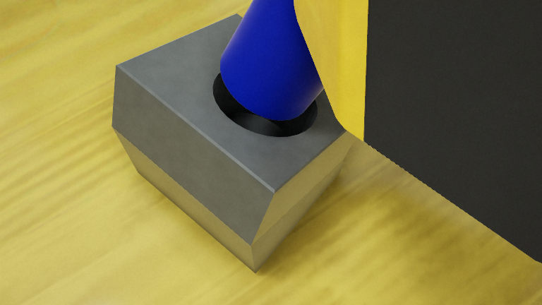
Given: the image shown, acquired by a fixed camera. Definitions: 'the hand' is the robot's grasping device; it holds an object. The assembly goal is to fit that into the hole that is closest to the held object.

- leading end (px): (265, 80)
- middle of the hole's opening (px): (266, 97)
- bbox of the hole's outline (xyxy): [213, 62, 317, 137]
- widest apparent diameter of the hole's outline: 108 px
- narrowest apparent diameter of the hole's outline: 68 px
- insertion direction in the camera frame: [-0.27, 0.66, 0.70]
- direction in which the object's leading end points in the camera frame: [-0.45, 0.51, 0.73]
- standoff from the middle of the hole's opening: 5 mm
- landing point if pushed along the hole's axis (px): (260, 93)
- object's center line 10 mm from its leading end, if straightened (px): (274, 52)
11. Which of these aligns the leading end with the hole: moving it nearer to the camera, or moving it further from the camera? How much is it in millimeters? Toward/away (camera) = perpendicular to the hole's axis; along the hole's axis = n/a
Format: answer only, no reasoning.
1 mm nearer
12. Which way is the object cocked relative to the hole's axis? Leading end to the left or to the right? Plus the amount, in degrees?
12.3 deg left
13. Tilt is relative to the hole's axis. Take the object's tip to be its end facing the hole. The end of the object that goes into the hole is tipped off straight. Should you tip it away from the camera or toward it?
toward
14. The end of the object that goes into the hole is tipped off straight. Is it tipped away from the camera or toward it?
away
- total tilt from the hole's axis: 13.4 deg
